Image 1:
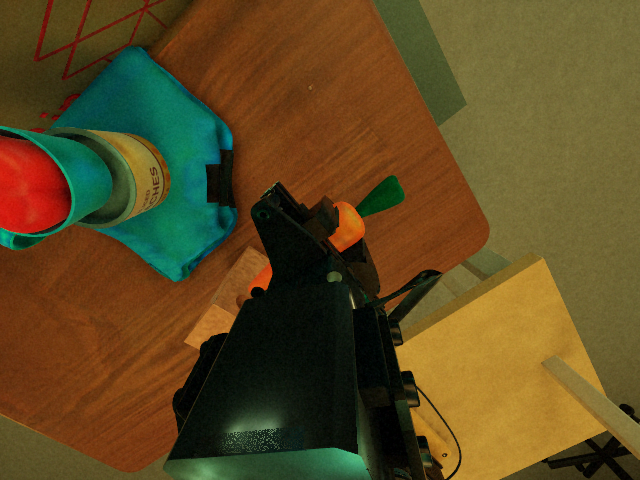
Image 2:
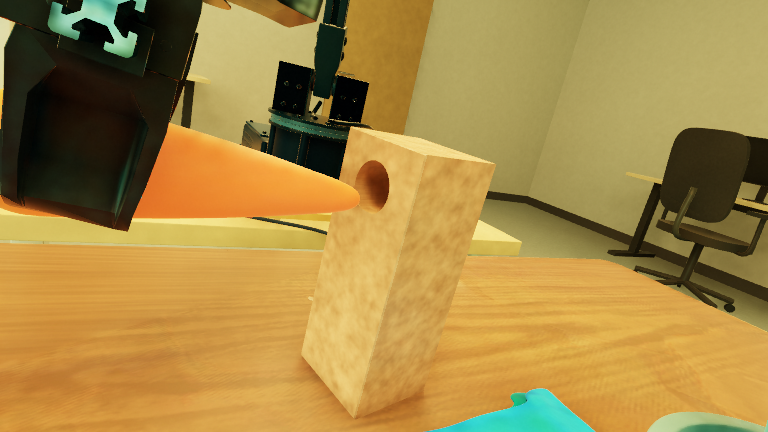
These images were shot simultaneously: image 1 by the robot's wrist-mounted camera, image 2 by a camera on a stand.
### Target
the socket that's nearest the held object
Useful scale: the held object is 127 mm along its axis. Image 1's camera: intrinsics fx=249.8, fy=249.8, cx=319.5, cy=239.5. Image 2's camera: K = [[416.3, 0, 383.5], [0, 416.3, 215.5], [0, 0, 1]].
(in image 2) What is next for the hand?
Tilt the held object's rear end 5° toward the bottom of the picture and 13° toward the viewer, pivoting on its leading end. Shift the held object 4.4 mm toward the top of the picture and 3.4 mm away from the viewer. Then push it straight in.
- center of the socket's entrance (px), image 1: (247, 304)
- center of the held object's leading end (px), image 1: (249, 291)
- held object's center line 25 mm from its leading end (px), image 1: (275, 272)
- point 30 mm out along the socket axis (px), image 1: (271, 275)
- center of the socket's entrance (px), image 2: (371, 187)
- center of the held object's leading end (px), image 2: (359, 199)
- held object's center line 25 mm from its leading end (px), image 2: (285, 189)
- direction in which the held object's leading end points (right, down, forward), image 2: [0.87, 0.10, 0.49]
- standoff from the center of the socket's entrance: 8.0 mm
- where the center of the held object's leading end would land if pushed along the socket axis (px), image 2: (377, 200)
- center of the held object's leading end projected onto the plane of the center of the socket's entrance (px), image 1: (243, 298)
